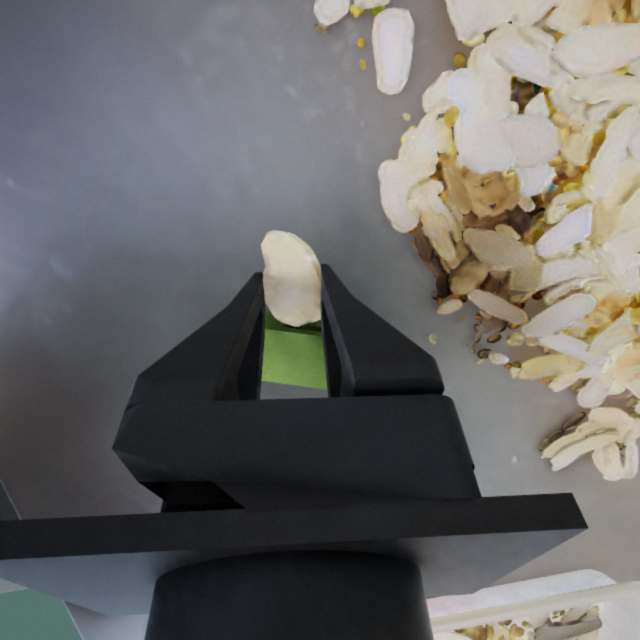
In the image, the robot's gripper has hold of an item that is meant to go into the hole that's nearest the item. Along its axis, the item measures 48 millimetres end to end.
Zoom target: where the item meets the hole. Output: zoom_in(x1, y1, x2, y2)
zoom_in(200, 180, 390, 370)
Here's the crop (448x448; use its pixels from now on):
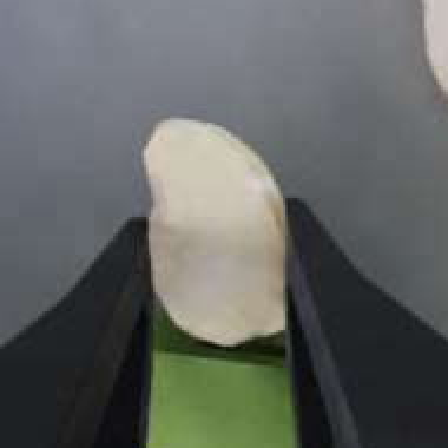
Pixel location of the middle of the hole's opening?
(267, 350)
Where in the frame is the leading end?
(236, 343)
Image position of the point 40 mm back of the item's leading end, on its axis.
(200, 162)
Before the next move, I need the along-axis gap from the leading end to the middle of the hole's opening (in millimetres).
2.0 mm
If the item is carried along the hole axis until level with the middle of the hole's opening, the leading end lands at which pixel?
(235, 351)
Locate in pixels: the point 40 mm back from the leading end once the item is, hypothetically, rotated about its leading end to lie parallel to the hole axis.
(244, 146)
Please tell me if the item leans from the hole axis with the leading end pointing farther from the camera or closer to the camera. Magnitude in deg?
farther, 6 degrees
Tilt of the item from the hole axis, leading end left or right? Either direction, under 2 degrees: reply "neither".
right
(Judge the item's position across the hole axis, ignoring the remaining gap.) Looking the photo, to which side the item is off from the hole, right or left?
Left
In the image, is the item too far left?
Yes
